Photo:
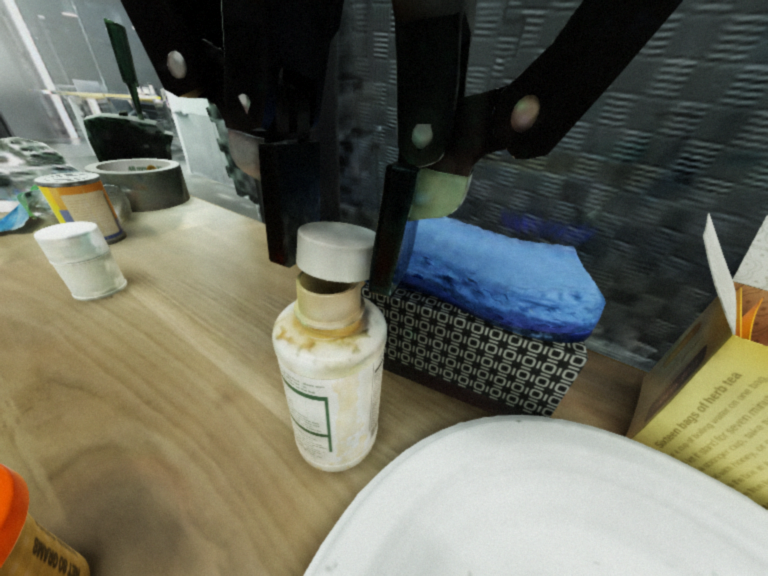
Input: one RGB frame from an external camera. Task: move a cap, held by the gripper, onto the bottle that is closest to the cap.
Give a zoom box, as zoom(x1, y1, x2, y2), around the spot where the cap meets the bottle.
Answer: zoom(270, 210, 410, 350)
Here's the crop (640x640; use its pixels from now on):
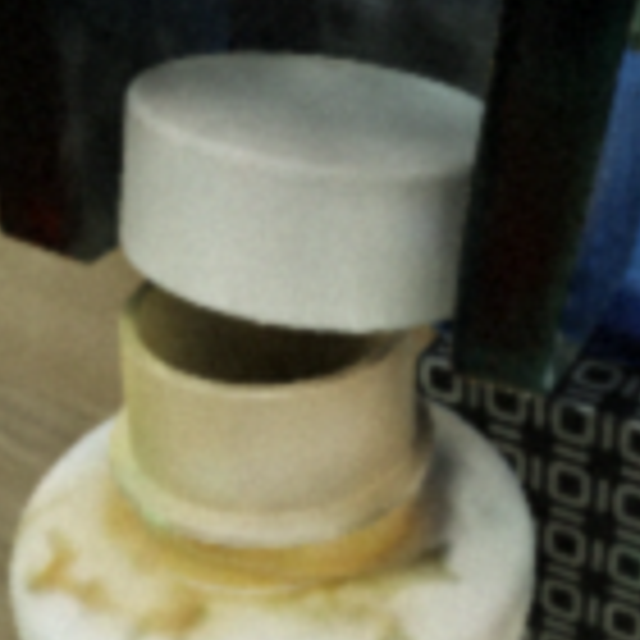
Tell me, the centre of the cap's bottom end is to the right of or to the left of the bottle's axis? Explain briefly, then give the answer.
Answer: Leading end at (315, 251), bottle at (267, 311)
Gap along the axis ≈ 4.3 mm
Pushed straight on, it lands at (316, 301)
Its miss has a component of 49.4 px right
Scale that way ≈ 13.61 px/mm
Offset = 49.4 / 13.61 = 3.6 mm
=> Right
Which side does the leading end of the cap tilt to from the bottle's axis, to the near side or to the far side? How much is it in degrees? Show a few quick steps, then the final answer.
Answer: Leading end at (315, 251)
10 mm back along its center line: (327, 119)
If it were straight, that would be at (311, 124)
The difference has a component of 5.9 px to the far side
At about 5.8 px/mm, that's 5.9 / 5.8 = 1.0 mm
Its rear end leans asin(1.0 / 10) = 6° that way, so its leading end points to the near side
=> Near side, 6°
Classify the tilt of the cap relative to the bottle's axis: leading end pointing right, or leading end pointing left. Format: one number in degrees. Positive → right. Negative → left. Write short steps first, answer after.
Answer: Leading end at (315, 251)
10 mm back along its center line: (327, 119)
If it were straight, that would be at (311, 124)
The difference has a component of 16.7 px right
At about 14.54 px/mm, that's 16.7 / 14.54 = 1.1 mm
Its rear end leans asin(1.1 / 10) = 6° that way, so its leading end points left
=> -6
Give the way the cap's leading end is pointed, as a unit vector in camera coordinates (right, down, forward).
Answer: [-0.16, 0.89, 0.44]
